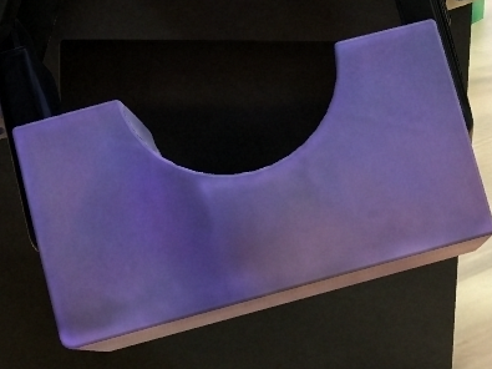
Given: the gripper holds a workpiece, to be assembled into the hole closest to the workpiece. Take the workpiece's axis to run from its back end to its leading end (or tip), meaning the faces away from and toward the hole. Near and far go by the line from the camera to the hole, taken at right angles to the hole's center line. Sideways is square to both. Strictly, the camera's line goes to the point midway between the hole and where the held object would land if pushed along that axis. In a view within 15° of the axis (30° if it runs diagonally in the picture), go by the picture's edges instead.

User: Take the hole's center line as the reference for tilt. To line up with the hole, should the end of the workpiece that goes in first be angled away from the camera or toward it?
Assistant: toward

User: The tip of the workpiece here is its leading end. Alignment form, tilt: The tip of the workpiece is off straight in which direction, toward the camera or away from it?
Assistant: The tip is off straight by 26° away from the camera.

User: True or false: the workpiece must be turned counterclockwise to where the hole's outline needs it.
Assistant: False

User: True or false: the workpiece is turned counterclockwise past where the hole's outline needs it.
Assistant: True

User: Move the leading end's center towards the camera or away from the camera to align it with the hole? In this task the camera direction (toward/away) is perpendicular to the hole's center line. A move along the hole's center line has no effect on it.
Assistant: Towards

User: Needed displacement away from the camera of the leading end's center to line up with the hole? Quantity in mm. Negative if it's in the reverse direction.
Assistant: -3.7
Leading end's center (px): (264, 203)
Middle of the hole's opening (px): (232, 127)
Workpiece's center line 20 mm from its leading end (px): (255, 192)
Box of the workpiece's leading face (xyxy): [53, 56, 479, 354]
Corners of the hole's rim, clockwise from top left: (57, 39), (403, 39), (395, 210), (60, 217)
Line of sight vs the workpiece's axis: 7°
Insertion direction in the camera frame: [-0.17, -0.25, 0.95]
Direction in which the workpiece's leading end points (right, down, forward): [0.03, 0.15, 0.99]
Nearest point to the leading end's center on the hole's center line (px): (257, 186)
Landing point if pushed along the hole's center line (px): (238, 142)
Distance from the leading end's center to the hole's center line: 3.7 mm
